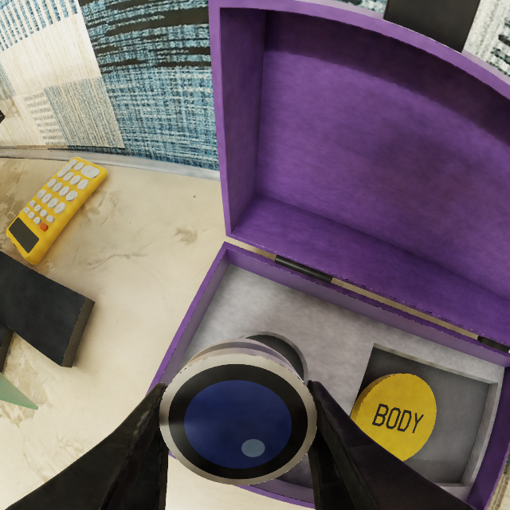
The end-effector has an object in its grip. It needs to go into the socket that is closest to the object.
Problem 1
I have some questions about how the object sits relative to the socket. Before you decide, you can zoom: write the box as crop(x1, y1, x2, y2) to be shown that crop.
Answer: crop(150, 260, 400, 510)
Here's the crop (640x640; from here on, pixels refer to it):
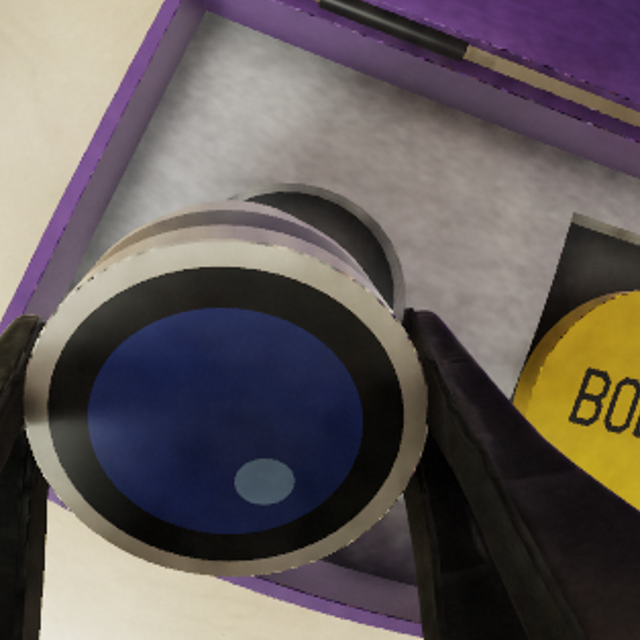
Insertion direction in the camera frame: [0.00, 0.43, 0.90]
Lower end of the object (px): (230, 320)
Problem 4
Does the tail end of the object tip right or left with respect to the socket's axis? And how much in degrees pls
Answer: 2° right
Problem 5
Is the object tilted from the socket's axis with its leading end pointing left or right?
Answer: Left
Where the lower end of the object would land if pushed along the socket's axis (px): (237, 313)
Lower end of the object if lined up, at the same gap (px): (292, 300)
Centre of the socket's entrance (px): (287, 297)
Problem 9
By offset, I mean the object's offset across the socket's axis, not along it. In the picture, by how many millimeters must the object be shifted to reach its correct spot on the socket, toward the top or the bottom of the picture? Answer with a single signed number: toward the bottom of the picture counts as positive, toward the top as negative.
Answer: -4 mm
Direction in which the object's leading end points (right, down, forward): [-0.04, 0.16, 0.99]
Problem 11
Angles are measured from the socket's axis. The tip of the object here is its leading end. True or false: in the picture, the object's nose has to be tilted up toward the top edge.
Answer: False
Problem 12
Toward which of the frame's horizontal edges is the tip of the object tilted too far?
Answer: Toward the top edge
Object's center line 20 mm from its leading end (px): (228, 358)
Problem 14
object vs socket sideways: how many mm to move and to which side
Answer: 12 mm, right
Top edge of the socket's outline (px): (287, 182)
